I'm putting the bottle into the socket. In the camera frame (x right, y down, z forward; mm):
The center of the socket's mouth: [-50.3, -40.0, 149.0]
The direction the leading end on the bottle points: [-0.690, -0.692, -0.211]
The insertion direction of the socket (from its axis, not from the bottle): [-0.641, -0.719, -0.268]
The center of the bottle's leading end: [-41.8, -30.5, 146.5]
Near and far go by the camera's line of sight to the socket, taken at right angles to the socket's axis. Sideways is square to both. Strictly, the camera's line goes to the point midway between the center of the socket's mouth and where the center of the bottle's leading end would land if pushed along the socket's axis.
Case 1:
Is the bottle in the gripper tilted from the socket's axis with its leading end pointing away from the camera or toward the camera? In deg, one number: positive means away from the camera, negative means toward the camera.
3.6
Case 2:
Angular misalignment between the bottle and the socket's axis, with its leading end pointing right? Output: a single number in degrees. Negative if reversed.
-2.9
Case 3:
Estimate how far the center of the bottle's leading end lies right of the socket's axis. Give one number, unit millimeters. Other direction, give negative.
-0.3
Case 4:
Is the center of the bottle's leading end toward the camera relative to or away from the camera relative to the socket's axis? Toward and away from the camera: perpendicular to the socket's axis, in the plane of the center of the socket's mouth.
toward
